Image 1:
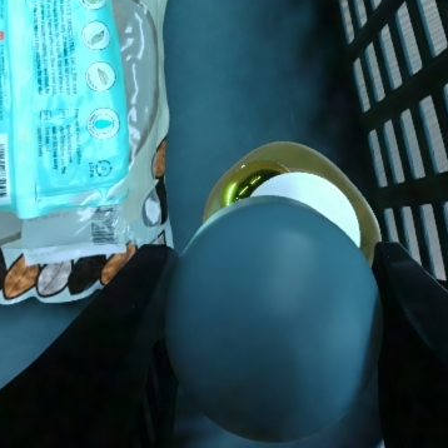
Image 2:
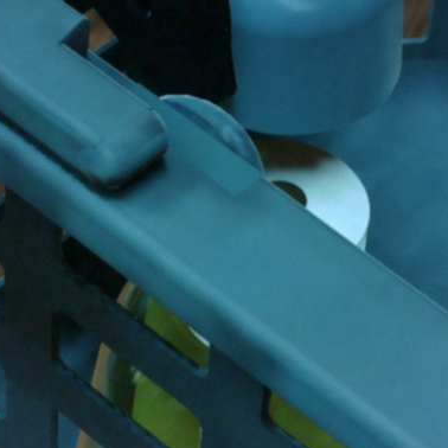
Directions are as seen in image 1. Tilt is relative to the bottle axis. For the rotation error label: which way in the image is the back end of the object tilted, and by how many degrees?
Right, 2°
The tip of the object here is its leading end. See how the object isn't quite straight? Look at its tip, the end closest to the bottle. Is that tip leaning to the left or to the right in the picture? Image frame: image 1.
Left
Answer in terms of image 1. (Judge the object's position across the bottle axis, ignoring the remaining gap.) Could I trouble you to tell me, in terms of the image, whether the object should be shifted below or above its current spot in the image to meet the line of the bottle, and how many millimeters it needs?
Above, 9.2 mm
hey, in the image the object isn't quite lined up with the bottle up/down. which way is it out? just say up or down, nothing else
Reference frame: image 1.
down
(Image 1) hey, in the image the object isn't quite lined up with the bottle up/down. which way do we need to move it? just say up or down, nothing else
up
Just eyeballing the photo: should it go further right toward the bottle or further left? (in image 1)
It should go further right.
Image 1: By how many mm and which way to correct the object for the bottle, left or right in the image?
6.6 mm right
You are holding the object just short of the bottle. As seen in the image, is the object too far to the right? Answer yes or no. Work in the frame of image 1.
No
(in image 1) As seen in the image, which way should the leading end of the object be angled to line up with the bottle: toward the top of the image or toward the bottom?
bottom
